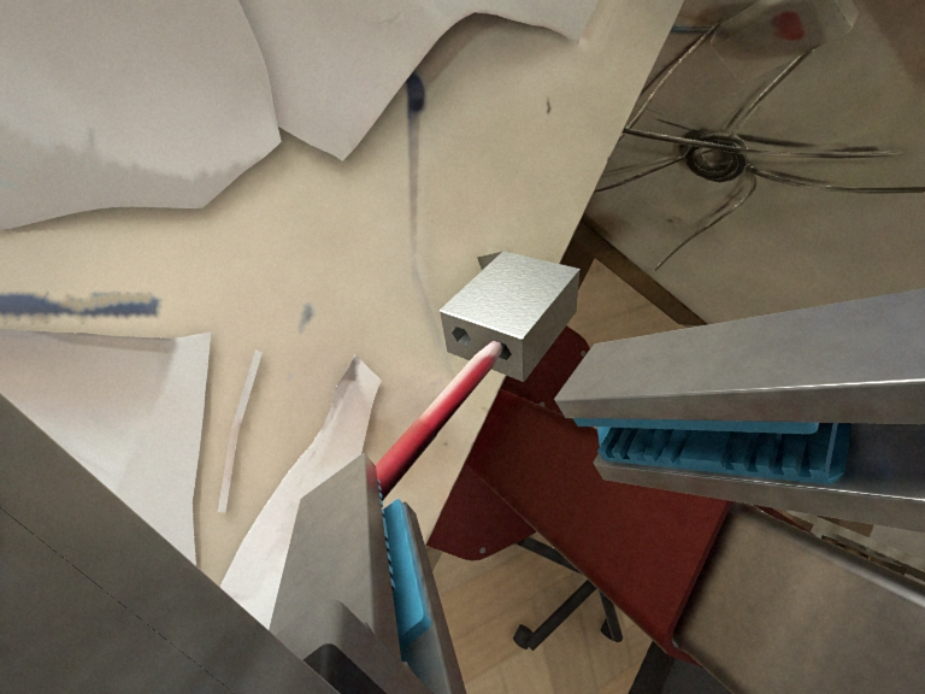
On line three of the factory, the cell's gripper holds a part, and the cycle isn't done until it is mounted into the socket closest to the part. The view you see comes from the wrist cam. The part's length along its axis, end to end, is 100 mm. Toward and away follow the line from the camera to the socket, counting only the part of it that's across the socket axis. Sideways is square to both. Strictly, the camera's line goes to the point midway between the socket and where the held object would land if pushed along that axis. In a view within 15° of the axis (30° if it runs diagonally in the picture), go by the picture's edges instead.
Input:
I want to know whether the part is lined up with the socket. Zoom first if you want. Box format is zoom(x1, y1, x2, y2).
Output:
zoom(420, 300, 550, 430)
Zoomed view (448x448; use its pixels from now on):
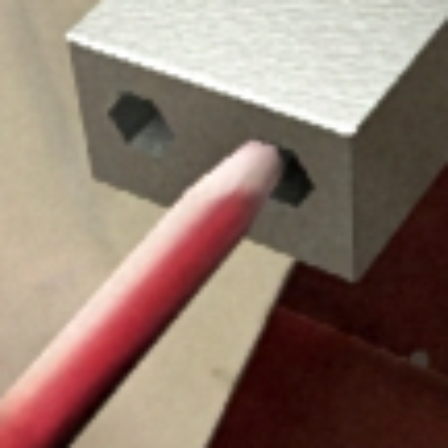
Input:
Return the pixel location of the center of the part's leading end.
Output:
(276, 146)
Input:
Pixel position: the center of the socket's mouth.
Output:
(276, 173)
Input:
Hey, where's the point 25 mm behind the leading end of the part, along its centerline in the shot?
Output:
(161, 279)
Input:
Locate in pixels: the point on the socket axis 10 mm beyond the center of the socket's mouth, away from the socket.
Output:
(234, 223)
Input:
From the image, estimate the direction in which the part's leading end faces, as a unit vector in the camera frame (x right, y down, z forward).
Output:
[0.56, -0.59, 0.58]
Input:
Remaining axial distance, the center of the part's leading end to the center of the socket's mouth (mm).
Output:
2.1 mm
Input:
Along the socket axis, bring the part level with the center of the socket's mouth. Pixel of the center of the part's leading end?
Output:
(284, 136)
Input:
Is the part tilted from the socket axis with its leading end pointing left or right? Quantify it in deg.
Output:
0.2 degrees left
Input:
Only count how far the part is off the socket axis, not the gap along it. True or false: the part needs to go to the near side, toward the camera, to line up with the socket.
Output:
False
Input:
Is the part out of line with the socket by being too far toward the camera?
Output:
Yes
